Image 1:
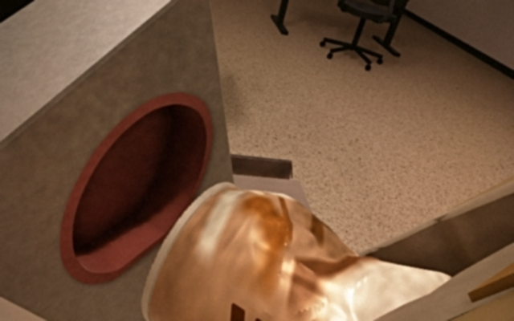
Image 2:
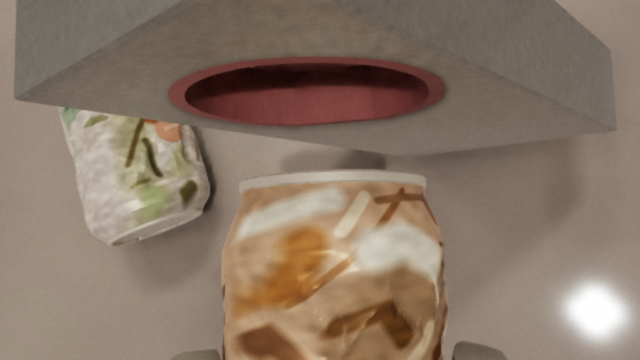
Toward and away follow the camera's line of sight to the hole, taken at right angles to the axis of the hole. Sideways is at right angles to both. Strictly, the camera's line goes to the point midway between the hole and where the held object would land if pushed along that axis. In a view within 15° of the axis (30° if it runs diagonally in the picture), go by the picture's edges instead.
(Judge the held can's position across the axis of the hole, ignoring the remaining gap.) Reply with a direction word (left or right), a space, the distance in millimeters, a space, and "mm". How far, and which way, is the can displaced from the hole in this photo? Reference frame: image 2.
right 6.2 mm
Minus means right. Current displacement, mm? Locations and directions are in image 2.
-6.2 mm
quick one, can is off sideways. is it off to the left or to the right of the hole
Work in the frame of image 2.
to the right
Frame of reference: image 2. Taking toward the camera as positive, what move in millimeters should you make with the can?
15.6 mm
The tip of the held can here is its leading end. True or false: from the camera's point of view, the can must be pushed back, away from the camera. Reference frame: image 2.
False
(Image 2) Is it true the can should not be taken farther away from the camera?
Yes
